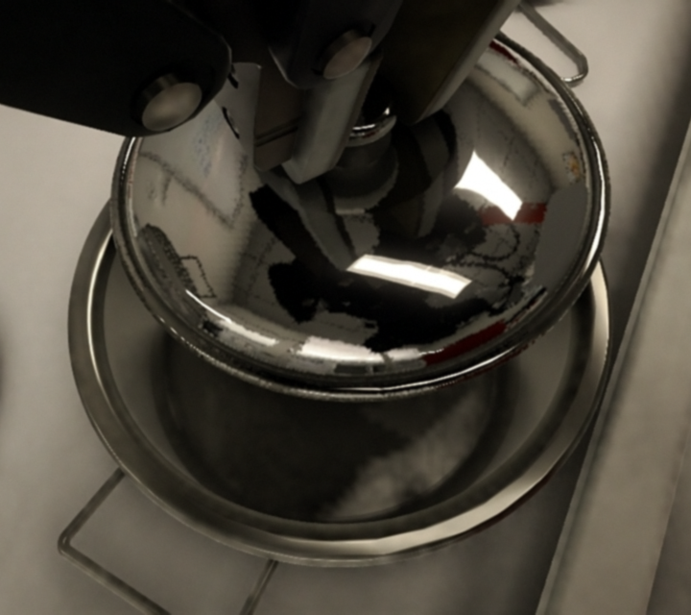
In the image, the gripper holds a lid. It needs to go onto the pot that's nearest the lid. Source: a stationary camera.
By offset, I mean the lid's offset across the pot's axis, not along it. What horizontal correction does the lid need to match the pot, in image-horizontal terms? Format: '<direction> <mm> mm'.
left 3 mm

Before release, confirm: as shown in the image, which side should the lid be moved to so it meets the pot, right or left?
Left

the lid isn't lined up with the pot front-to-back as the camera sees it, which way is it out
back, away from the camera

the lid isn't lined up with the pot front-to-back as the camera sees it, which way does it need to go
forward, toward the camera

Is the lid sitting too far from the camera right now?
Yes
